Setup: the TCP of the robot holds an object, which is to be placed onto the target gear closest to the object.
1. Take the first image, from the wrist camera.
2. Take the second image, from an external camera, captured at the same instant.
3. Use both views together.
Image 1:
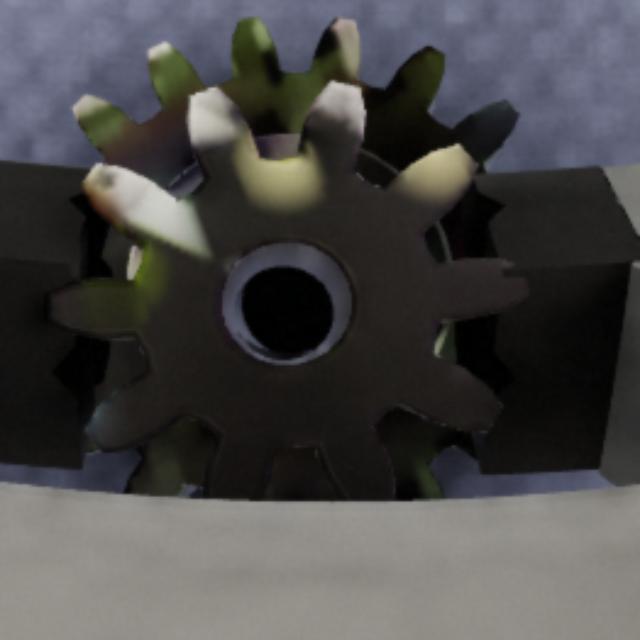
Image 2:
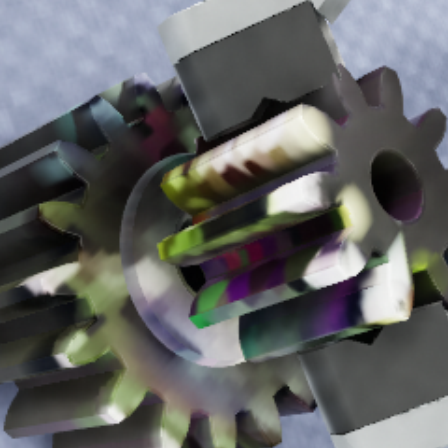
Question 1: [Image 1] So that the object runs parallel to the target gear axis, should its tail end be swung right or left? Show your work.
Leading end at (283, 313)
20 mm back along its center line: (285, 305)
If it were straight, that would be at (268, 297)
The difference has a component of 17.0 px right
At about 15.52 px/mm, that's 17.0 / 15.52 = 1.1 mm
Its tail end leans asin(1.1 / 20) = 3° that way, so its leading end points left
Answer: left
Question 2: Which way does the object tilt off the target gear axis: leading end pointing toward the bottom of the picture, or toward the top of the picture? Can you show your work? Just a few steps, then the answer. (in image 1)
Leading end at (283, 313)
20 mm back along its center line: (285, 305)
If it were straight, that would be at (268, 297)
The difference has a component of 8.0 px toward the bottom of the picture
At about 14.51 px/mm, that's 8.0 / 14.51 = 0.6 mm
Its tail end leans asin(0.6 / 20) = 2° that way, so its leading end points toward the top of the picture
Answer: up
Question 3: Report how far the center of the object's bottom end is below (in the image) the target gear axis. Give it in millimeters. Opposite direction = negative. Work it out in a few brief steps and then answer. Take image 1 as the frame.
Leading end at (283, 313), target gear at (288, 284)
Gap along the axis ≈ 3.2 mm
Pushed straight on, it lands at (285, 315)
Its miss has a component of 30.9 px toward the bottom of the picture
Scale that way ≈ 11.41 px/mm
Offset = 30.9 / 11.41 = 2.7 mm
Answer: +2.7
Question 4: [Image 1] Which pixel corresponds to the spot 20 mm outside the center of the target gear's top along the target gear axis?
(275, 262)
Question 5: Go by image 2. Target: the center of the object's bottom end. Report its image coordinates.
(250, 244)
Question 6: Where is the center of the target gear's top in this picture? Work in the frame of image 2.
(218, 254)
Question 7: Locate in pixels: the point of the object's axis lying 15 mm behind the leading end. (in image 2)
(333, 211)
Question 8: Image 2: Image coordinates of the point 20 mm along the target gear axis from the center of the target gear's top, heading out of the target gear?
(330, 220)
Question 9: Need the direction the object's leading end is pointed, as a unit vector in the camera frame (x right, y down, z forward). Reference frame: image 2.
[-0.61, 0.33, 0.72]
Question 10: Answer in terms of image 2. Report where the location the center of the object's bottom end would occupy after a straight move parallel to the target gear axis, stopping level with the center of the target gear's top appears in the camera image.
(233, 249)
